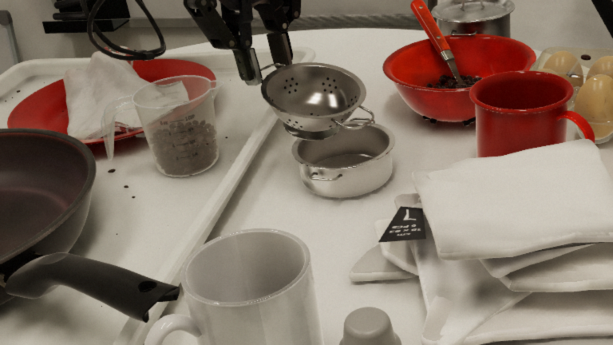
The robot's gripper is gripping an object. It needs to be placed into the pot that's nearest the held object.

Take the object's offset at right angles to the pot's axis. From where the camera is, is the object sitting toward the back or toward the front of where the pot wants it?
back
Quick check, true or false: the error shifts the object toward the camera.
False
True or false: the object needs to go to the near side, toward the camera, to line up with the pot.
True
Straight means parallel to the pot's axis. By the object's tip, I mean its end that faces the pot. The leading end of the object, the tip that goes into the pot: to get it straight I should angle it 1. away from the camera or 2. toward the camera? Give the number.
2
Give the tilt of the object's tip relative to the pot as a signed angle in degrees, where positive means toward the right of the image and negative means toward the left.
-9.4°
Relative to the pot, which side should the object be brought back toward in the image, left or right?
Right
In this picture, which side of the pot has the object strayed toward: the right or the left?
It has strayed toward the left.
